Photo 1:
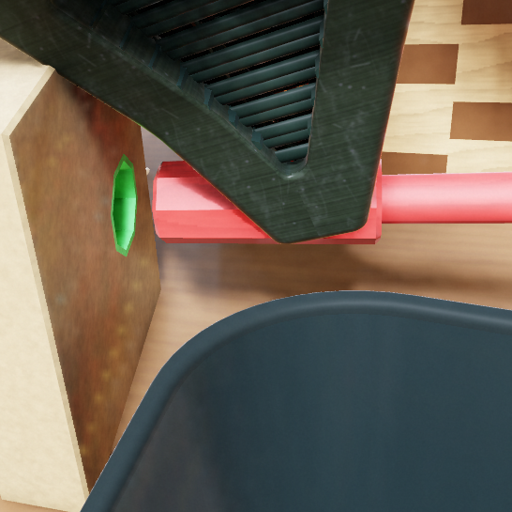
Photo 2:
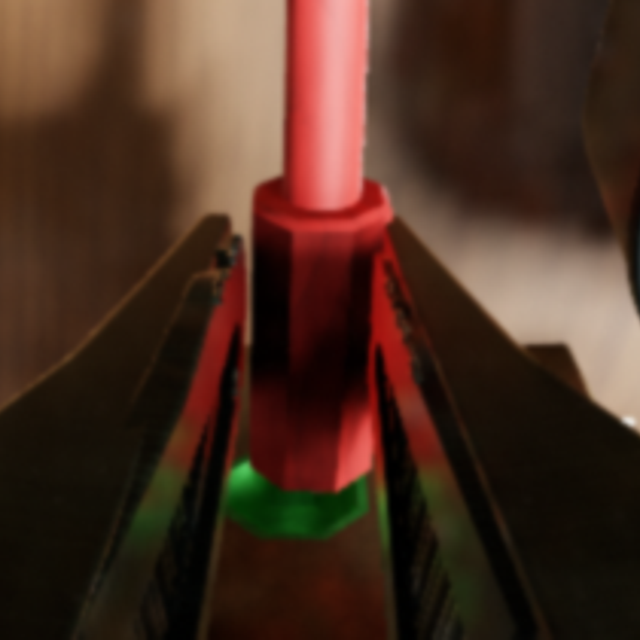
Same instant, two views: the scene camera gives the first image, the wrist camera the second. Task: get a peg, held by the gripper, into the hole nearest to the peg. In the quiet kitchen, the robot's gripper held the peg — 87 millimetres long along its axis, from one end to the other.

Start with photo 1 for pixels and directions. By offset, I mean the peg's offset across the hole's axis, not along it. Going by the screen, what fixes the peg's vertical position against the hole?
Bring it lower
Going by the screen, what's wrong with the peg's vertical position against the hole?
It's high
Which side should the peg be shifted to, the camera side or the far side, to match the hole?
The far side, 2 mm.
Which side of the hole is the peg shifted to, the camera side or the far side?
The camera side, 2 mm.
